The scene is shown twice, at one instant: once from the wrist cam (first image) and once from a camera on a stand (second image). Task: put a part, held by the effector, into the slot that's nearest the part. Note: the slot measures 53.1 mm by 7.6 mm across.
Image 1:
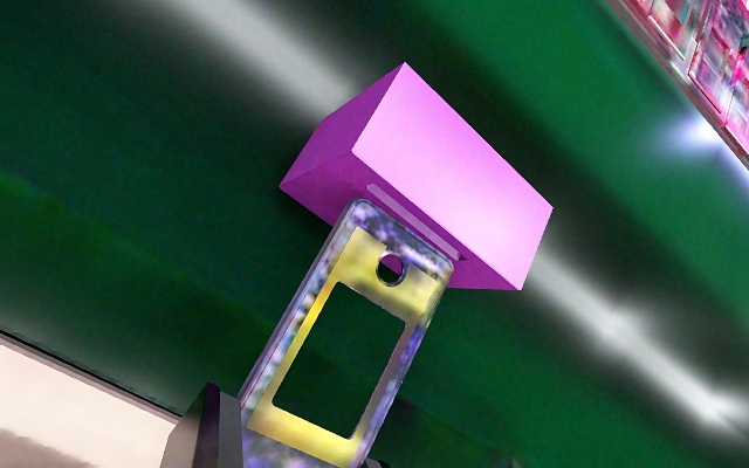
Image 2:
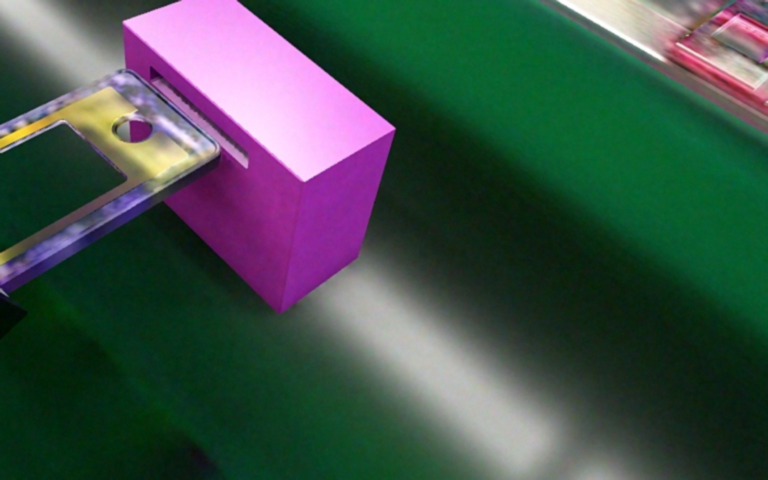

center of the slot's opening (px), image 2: (197, 116)
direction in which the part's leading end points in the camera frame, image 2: [0.66, -0.53, 0.54]
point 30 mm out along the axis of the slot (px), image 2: (121, 151)
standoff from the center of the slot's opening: 5.6 mm
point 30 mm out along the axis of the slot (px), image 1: (385, 290)
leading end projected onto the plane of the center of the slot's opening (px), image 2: (190, 105)
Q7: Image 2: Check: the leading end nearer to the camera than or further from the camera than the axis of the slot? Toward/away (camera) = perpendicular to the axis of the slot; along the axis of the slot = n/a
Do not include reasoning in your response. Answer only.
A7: further
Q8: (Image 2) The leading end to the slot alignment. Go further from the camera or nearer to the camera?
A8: nearer
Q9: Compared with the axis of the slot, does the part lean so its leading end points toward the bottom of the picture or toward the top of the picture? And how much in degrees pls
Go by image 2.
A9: 3° up
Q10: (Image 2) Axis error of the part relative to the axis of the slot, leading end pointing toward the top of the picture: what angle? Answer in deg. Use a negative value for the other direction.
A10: +3
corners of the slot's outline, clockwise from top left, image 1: (363, 186), (373, 183), (468, 260), (456, 260)
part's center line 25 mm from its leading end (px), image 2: (113, 145)
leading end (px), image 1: (407, 230)
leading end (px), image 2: (176, 111)
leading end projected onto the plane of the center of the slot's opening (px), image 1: (413, 218)
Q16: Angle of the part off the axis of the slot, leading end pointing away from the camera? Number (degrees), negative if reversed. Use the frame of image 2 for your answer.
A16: -1
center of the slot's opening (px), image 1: (418, 224)
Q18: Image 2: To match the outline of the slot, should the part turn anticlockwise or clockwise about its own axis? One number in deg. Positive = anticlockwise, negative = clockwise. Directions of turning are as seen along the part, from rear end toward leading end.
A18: 0
